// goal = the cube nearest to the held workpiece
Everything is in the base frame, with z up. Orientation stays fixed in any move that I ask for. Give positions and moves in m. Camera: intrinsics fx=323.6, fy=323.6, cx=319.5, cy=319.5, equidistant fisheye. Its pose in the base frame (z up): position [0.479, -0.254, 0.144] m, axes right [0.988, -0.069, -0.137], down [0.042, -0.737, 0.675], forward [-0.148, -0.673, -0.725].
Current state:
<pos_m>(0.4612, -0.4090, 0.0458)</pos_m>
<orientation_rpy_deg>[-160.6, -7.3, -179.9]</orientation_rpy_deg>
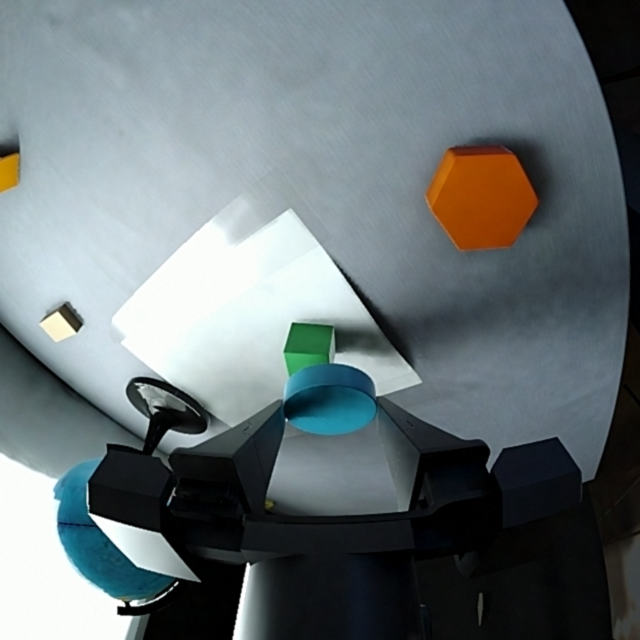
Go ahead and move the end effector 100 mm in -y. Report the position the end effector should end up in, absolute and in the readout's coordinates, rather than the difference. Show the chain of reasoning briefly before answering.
Now at (0.4612, -0.4090, 0.0458)
Move by (0.0000, -0.1000, 0.0000)
x: 0.4612 + 0.0000 = 0.4612
y: -0.4090 - 0.1000 = -0.5090
z: 0.0458 + 0.0000 = 0.0458
Answer: (0.4612, -0.5090, 0.0458)
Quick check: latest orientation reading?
[-160.6, -7.3, -179.9]
